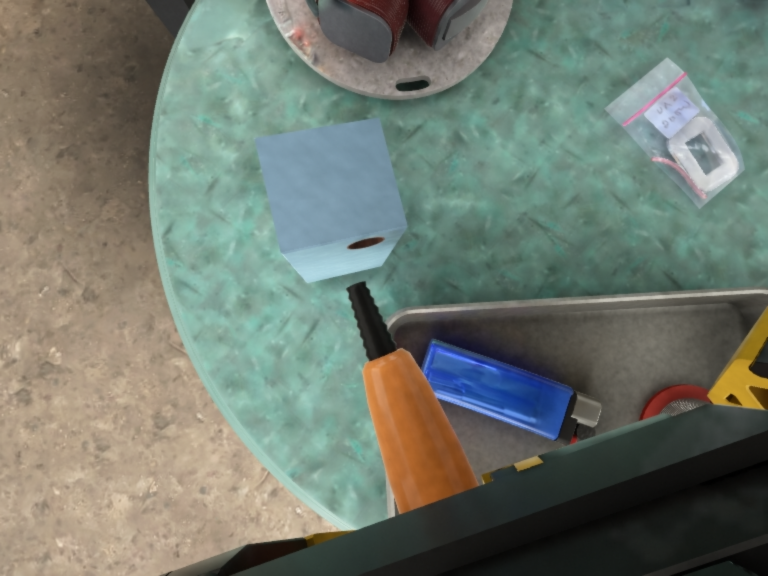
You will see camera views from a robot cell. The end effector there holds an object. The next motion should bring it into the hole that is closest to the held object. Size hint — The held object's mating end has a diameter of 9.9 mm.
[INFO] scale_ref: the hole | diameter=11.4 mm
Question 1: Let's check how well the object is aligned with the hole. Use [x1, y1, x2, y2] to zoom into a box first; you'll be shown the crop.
[200, 150, 450, 400]
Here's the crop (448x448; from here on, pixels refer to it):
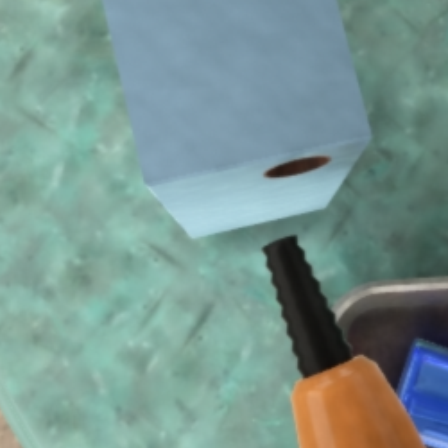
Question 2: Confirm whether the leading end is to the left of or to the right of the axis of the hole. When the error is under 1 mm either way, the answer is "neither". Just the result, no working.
Left
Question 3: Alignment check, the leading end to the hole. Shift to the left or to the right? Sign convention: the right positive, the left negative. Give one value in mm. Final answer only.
6.3
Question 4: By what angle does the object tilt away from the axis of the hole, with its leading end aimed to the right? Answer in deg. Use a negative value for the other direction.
-8
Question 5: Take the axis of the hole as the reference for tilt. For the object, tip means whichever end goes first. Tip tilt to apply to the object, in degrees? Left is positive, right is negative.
-8°
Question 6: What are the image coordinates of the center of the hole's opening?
[297, 167]
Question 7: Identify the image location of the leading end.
[278, 240]
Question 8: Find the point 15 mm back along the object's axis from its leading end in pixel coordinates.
[309, 321]
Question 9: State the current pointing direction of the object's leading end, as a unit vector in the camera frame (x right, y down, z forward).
[-0.37, -0.92, 0.15]
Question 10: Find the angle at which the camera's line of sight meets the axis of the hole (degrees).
78
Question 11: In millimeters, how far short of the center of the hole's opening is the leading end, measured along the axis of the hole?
12.2 mm
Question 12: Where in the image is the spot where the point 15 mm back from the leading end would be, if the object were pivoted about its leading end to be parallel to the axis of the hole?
[299, 324]
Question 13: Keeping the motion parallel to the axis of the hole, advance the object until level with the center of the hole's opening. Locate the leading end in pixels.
[261, 173]
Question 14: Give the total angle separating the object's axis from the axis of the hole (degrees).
9
